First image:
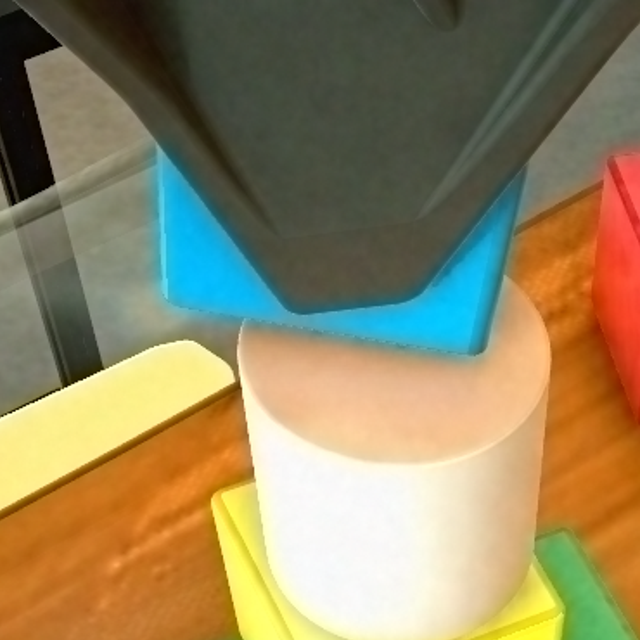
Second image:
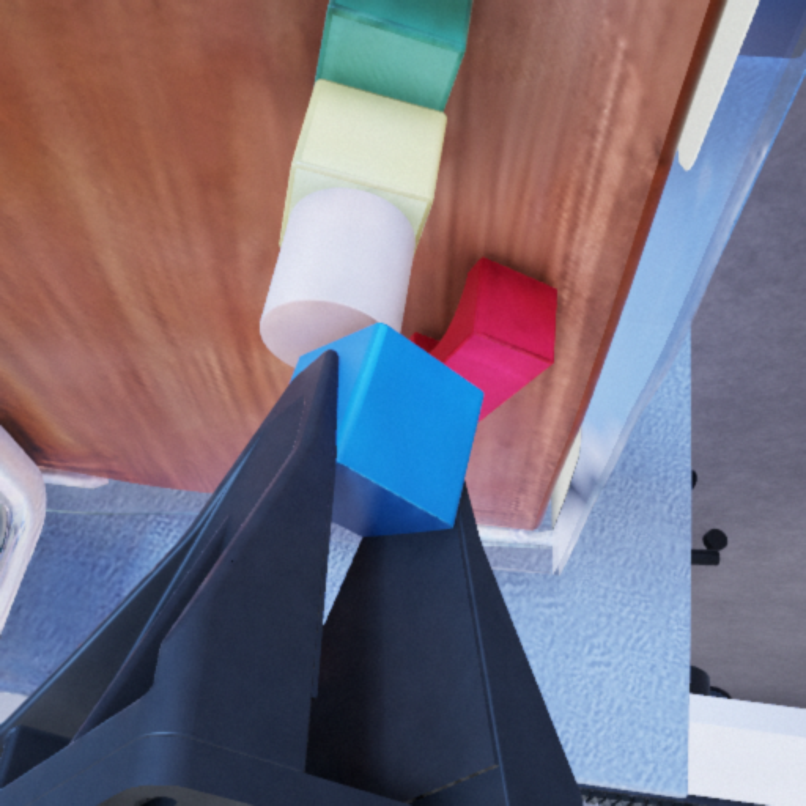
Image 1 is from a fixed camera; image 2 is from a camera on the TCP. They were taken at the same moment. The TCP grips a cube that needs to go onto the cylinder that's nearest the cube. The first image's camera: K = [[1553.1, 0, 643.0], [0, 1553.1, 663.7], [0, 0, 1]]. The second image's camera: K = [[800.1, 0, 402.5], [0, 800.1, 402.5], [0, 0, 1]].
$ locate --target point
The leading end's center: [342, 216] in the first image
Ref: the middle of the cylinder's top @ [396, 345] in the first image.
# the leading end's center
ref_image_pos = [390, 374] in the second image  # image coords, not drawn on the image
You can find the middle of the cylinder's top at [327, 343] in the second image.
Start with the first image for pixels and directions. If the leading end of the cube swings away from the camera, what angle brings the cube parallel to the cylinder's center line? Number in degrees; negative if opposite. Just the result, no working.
-4

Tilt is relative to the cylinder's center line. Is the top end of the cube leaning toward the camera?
Yes
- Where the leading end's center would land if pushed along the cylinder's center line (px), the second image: [392, 361]
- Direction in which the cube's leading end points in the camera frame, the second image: [0.25, -0.86, 0.44]

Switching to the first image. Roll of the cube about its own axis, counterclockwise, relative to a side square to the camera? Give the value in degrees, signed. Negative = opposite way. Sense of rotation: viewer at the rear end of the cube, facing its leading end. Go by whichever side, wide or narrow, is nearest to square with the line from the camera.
-2

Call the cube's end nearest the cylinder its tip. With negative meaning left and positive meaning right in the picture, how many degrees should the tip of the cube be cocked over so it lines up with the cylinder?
7°

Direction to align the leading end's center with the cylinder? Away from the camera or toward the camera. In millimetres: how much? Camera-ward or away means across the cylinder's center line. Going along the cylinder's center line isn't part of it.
Toward, 13 mm
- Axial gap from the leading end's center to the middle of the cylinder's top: 3 mm
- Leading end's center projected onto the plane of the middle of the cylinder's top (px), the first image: [344, 243]
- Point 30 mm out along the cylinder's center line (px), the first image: [388, 68]

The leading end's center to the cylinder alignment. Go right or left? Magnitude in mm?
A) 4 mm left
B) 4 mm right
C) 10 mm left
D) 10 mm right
B
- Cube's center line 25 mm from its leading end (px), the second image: [356, 484]
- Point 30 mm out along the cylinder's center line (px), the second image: [298, 474]

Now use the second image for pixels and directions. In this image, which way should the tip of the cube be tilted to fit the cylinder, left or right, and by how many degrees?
Left, 6 degrees

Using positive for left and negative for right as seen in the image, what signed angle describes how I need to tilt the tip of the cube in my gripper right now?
6°

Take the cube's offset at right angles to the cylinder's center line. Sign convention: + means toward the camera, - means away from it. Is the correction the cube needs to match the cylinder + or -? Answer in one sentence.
The correction is +.

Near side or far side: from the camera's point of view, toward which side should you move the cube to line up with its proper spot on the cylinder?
Near side
